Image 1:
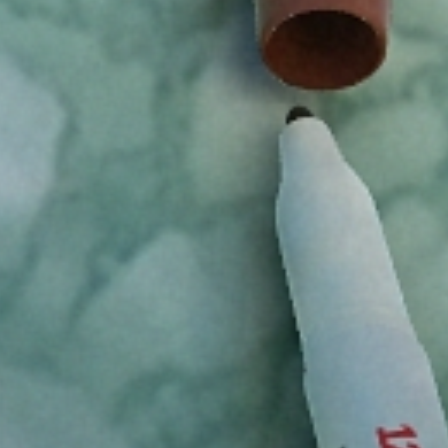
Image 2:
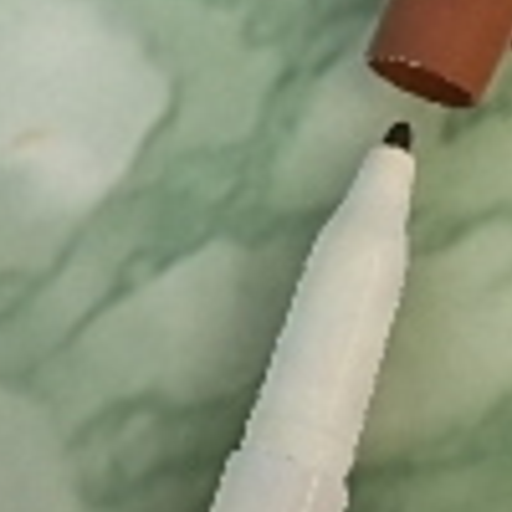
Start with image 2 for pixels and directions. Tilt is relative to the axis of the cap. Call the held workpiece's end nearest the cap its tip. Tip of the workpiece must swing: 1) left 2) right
2
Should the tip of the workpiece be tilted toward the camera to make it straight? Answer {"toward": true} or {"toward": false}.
{"toward": true}
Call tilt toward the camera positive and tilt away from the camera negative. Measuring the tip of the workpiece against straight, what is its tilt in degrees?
-11°
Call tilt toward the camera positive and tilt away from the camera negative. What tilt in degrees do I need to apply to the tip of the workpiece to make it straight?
+11°
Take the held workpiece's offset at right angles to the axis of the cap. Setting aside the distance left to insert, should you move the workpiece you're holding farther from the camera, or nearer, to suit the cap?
Nearer
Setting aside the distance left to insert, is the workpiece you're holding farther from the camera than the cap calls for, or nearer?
Farther
